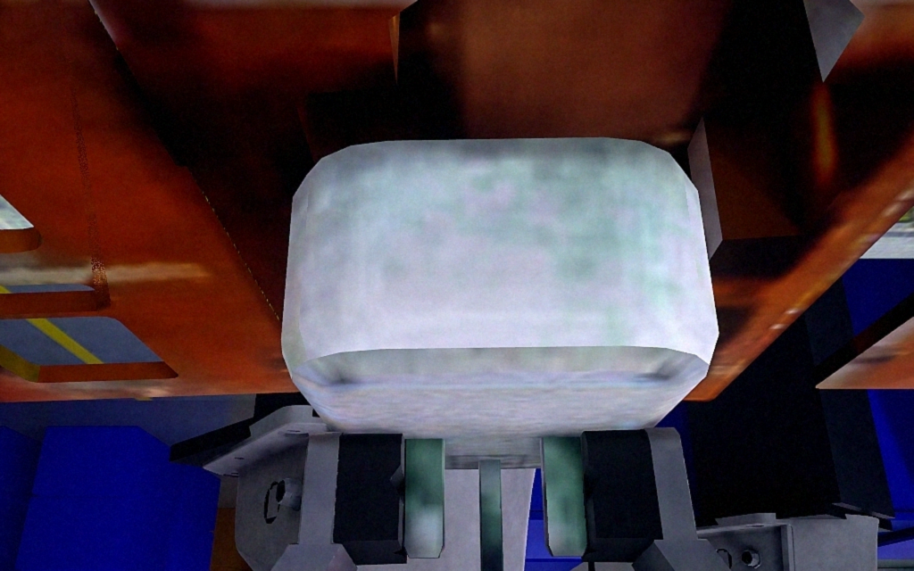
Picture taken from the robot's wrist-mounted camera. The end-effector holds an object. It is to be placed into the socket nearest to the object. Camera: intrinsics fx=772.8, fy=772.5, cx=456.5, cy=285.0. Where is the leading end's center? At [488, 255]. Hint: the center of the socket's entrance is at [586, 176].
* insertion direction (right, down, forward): [0.00, -0.91, 0.41]
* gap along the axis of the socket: 12 mm
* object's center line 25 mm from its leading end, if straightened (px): [490, 395]
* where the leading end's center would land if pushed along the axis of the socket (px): [487, 194]
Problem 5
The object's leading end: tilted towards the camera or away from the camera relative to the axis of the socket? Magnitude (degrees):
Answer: 2° towards
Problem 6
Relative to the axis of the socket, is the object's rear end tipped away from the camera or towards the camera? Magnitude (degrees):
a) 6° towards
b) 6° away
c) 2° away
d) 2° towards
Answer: c
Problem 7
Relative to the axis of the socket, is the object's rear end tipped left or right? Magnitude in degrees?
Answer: 0°
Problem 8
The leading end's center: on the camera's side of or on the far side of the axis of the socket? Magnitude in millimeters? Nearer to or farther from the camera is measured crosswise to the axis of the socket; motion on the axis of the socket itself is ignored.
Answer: 4 mm to the far side
